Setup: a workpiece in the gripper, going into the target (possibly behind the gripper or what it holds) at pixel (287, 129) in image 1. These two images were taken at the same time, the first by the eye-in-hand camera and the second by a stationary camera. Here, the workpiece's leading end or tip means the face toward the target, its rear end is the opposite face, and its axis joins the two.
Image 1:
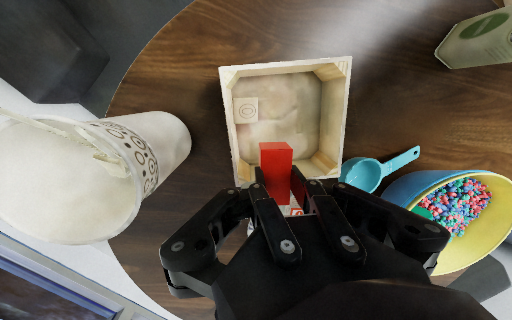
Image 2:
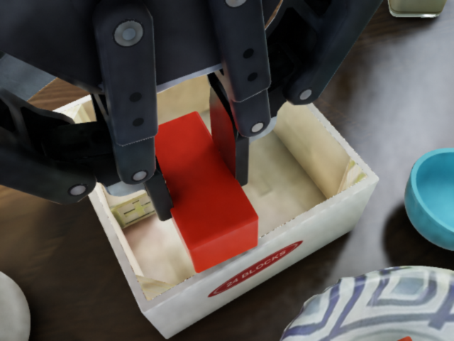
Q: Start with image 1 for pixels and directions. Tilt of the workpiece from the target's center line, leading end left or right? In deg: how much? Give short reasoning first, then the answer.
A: Leading end at [271, 168]
20 mm back along its center line: [275, 175]
If it were straight, that would be at [274, 176]
The difference has a component of 0.3 px right
At about 1.0 px/mm, that's 0.3 / 1.0 = 0.3 mm
Its rear end leans asin(0.3 / 20) = 1° that way, so its leading end points left
Answer: Left, 1 deg

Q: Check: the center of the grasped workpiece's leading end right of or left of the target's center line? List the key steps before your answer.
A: Leading end at [271, 168], target at [287, 129]
Gap along the axis ≈ 14.2 mm
Pushed straight in, it lands at [270, 163]
Its miss has a component of 15.2 px left
Scale that way ≈ 0.87 px/mm
Offset = 15.2 / 0.87 = 17.5 mm
Answer: Left

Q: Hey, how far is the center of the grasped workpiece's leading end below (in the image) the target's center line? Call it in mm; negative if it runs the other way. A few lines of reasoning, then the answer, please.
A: Leading end at [271, 168], target at [287, 129]
Gap along the axis ≈ 14.2 mm
Pushed straight in, it lands at [270, 163]
Its miss has a component of 33.9 px down in the image
Scale that way ≈ 0.84 px/mm
Offset = 33.9 / 0.84 = 40.4 mm
Answer: 40.4

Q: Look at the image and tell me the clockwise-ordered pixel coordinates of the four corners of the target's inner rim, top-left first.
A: [223, 71], [347, 60], [336, 174], [238, 184]

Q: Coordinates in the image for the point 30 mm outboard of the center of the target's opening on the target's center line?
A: [294, 135]

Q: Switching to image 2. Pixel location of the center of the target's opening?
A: [203, 143]

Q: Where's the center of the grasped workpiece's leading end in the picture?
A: [200, 204]

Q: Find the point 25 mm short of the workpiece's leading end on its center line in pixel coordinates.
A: [194, 176]

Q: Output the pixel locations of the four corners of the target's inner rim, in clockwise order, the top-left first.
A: [58, 113], [242, 32], [367, 177], [147, 302]

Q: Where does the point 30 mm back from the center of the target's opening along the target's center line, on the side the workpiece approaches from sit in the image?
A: [197, 108]

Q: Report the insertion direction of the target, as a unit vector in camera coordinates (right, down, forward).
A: [0.05, 0.51, 0.86]

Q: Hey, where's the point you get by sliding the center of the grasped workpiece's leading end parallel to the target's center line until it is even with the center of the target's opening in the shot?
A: [202, 217]
